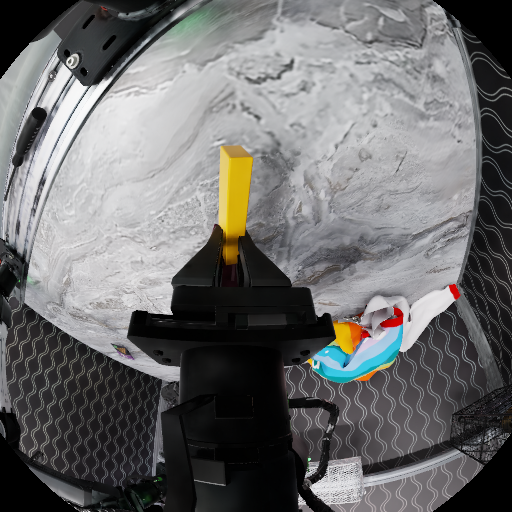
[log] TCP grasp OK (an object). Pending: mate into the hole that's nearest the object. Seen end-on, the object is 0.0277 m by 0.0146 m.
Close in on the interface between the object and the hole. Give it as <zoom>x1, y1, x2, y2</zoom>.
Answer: <zoom>150, 150, 330, 330</zoom>
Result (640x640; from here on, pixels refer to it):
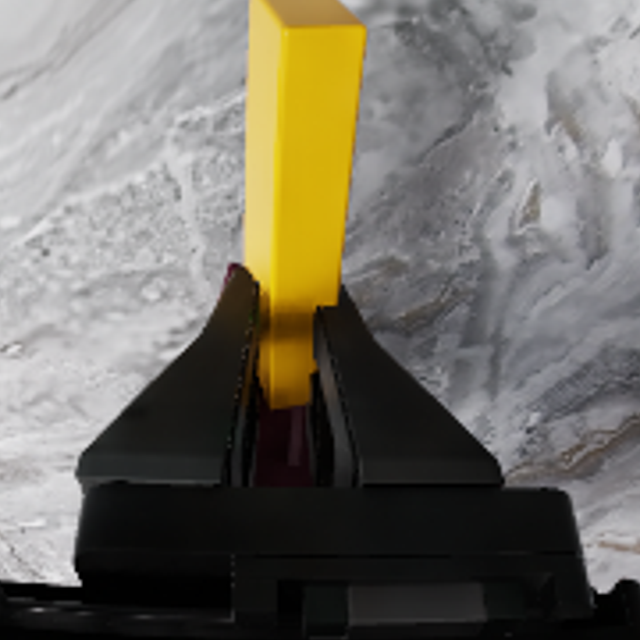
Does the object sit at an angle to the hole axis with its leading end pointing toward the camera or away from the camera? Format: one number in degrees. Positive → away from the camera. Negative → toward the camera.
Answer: 4.0
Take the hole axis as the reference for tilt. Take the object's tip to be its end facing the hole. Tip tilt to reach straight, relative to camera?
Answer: 4.0° toward the camera.
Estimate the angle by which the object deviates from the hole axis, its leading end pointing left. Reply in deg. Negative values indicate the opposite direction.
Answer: -14.9
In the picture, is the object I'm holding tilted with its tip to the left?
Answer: No
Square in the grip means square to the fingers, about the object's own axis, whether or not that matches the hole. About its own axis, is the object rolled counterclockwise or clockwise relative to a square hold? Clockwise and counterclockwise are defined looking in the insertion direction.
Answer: counterclockwise
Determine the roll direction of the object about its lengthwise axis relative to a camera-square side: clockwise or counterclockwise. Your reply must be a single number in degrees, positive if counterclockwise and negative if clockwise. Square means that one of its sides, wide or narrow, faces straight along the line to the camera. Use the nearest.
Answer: 15.5
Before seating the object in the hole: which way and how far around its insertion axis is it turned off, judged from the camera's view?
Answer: counterclockwise 18.4°
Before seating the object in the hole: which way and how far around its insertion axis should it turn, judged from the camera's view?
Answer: clockwise 18.4°
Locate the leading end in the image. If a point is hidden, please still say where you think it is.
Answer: [285, 366]
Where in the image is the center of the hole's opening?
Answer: [266, 408]
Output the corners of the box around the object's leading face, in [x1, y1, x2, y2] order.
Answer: [244, 325, 330, 412]
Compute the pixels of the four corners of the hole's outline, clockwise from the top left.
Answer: [237, 356], [305, 374], [299, 466], [222, 447]
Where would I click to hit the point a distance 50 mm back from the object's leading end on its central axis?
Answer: [293, 186]
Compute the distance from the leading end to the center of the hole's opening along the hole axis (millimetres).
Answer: 15.2 mm
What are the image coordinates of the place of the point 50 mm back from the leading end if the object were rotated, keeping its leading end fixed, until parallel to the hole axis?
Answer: [358, 197]
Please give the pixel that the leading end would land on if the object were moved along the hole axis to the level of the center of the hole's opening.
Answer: [267, 407]
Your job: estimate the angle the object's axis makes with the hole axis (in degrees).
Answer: 15.4 degrees
